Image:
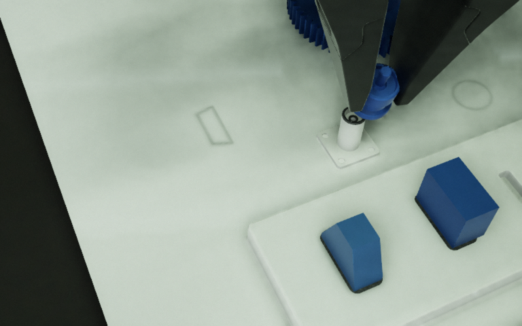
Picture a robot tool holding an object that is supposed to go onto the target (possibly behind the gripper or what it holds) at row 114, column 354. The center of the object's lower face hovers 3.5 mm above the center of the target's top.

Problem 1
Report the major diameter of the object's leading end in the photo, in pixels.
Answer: 43 px
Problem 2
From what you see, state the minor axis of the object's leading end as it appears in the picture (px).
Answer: 38 px
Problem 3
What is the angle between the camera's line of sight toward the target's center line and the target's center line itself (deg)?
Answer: 42°
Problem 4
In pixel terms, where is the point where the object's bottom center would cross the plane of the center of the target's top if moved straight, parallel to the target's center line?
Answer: (367, 108)
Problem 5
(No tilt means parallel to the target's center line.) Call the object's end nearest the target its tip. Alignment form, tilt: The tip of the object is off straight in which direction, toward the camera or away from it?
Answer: The tip is off straight by 15° away from the camera.
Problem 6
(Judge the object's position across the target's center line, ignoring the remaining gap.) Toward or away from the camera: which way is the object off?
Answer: Away from the camera
